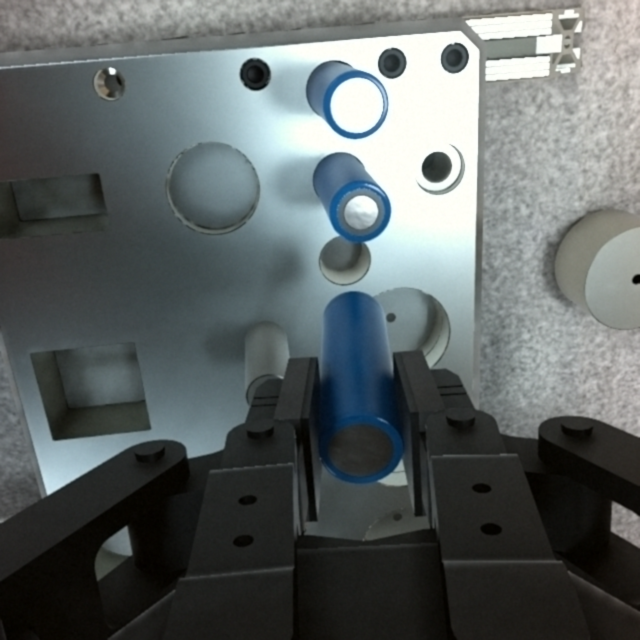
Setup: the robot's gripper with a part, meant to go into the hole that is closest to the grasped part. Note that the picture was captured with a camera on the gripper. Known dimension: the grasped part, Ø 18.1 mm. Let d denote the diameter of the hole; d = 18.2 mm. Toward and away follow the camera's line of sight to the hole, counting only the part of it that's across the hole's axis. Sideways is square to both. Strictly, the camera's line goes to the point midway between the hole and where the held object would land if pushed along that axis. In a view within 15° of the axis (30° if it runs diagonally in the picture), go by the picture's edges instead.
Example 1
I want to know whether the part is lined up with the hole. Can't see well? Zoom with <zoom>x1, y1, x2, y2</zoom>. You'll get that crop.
<zoom>210, 190, 460, 440</zoom>
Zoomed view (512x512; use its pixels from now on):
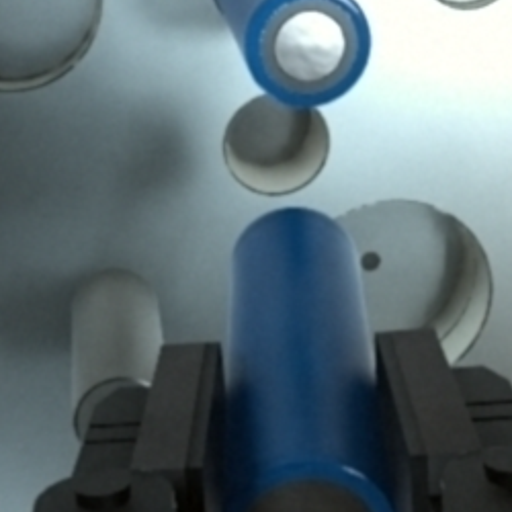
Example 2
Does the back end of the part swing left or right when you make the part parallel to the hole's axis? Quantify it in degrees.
Right, 8 deg
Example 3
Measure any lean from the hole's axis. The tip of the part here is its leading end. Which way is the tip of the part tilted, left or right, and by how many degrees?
Right, 8 degrees
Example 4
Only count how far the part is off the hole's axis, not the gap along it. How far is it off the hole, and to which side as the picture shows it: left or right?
5 mm to the left
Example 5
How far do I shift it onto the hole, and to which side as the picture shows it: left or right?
5 mm to the right
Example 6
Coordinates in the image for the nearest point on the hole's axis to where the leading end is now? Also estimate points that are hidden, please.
[329, 259]
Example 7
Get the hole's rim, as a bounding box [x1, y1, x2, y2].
[226, 95, 326, 192]
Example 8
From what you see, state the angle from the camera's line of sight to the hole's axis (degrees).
19 deg
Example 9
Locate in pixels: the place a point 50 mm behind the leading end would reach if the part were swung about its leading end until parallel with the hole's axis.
[361, 434]
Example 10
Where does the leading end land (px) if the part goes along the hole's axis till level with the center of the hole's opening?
[247, 146]
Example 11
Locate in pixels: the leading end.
[293, 262]
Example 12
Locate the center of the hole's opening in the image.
[276, 144]
